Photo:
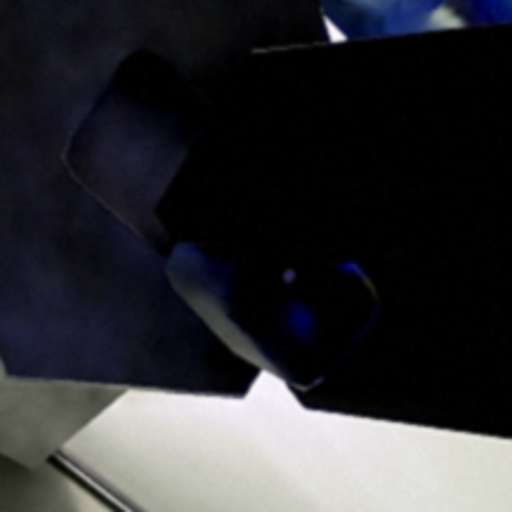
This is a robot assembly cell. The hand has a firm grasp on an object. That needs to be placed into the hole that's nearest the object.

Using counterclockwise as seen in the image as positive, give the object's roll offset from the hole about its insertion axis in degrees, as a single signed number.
-5
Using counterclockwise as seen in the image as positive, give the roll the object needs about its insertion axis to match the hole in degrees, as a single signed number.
5
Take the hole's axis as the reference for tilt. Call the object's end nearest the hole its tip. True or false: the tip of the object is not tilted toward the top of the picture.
False
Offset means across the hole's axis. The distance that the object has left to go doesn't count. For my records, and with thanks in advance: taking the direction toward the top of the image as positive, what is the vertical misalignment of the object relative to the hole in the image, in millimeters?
-11.7 mm
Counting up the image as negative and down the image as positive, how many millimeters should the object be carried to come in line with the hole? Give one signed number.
-11.7 mm
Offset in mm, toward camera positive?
-3.4 mm
